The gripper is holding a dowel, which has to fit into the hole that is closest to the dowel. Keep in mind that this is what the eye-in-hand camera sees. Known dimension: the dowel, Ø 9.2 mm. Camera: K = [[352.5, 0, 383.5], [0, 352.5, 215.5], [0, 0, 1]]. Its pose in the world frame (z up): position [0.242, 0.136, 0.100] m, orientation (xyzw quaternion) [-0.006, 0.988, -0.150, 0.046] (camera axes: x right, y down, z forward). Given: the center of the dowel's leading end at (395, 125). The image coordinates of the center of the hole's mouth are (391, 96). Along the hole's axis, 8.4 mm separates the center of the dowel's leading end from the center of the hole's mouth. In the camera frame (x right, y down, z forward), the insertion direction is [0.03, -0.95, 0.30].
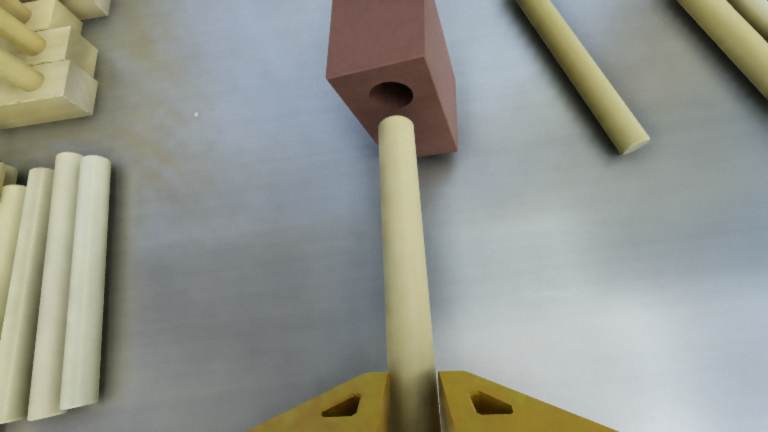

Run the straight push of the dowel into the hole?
Not yet. Swing the dowel's tail end 4° to the left and 7° away from the viewer, pivoting on its leading end. Shift the dowel 1.3 mm to the left. Then slide it straight in.

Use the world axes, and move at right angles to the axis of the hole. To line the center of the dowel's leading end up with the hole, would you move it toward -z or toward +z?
+z

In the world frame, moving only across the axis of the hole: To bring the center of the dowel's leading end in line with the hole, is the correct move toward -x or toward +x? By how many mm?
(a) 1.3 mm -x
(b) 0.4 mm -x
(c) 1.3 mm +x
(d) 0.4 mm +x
c

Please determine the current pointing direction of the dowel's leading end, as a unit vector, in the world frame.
[0.08, -0.99, -0.11]

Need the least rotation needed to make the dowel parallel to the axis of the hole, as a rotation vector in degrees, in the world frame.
[-6, 0, -4]

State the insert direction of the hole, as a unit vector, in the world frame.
[0.00, -1.00, 0.00]
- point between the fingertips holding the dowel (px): (412, 391)
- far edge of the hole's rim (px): (391, 109)
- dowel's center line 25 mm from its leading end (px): (401, 214)
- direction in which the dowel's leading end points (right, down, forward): [-0.04, -0.91, 0.41]
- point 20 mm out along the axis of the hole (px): (389, 165)
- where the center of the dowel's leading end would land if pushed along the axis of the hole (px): (396, 98)
